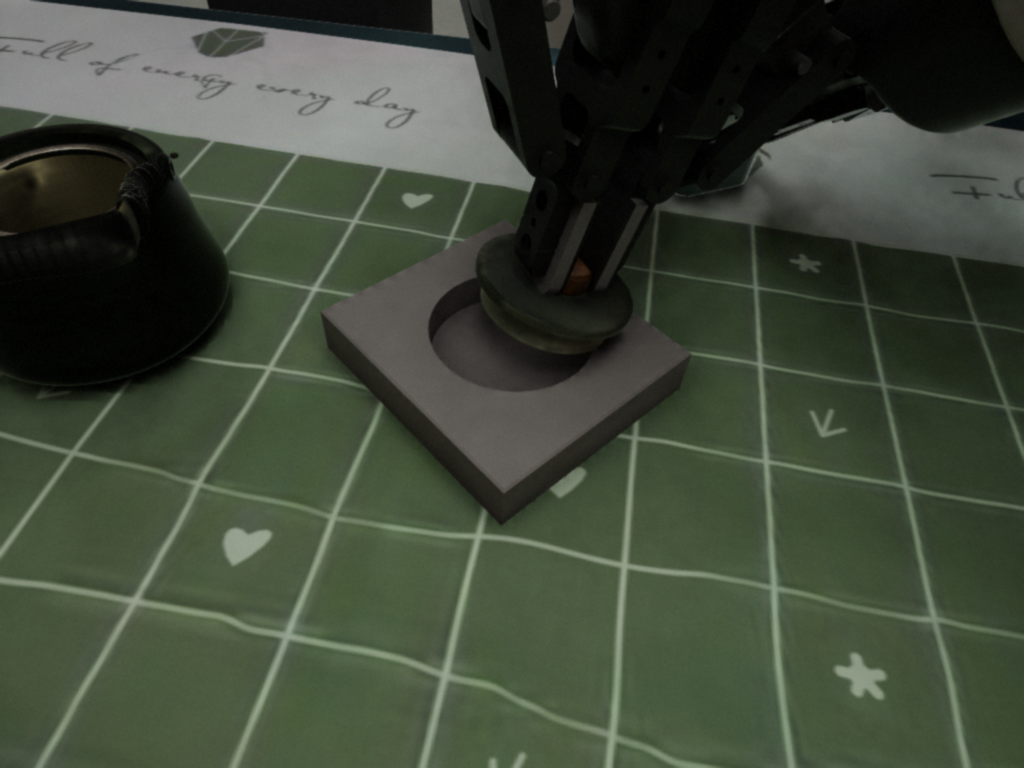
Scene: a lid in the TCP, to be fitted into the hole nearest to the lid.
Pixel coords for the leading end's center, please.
[544, 310]
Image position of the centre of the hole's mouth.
[512, 327]
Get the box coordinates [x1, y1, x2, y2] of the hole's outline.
[428, 273, 595, 391]
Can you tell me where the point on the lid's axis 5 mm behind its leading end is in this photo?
[548, 299]
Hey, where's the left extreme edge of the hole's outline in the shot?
[429, 319]
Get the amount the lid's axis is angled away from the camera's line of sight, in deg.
57
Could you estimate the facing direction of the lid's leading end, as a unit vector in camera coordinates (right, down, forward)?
[-0.30, 0.71, 0.64]
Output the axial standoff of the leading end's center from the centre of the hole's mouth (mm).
7.6
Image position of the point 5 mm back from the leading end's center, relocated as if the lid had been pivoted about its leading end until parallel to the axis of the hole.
[545, 300]
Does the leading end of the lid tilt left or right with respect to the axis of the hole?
left
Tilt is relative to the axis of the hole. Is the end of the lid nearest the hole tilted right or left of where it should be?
left
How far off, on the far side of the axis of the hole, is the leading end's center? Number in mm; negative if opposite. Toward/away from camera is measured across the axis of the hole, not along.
3.0
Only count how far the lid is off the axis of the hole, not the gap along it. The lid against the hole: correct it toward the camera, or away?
toward the camera
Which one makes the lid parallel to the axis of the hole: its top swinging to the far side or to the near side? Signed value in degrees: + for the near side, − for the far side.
8
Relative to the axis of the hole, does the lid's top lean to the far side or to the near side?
far side
